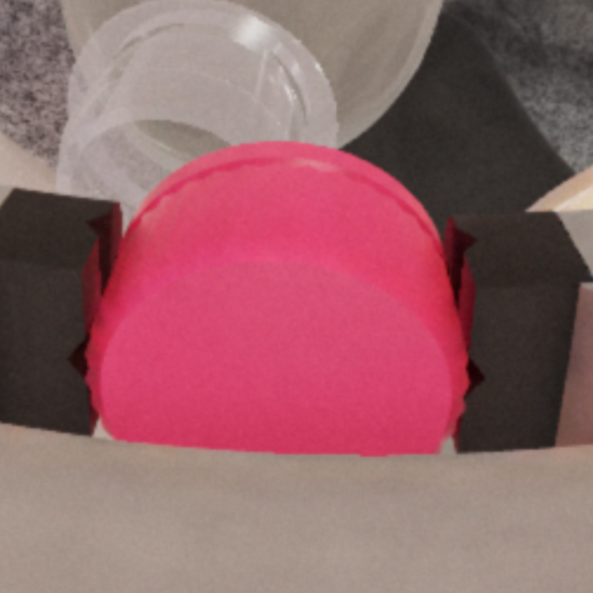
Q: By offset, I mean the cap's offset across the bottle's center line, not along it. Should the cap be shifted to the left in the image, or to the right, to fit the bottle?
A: It should be shifted to the left.
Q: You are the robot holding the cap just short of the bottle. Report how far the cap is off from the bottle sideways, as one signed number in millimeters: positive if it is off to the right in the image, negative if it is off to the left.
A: +12.7 mm
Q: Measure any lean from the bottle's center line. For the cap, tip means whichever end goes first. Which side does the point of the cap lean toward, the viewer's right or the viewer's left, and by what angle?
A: The viewer's left, 2°
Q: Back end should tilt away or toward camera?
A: away
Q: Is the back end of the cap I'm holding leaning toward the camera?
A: Yes.
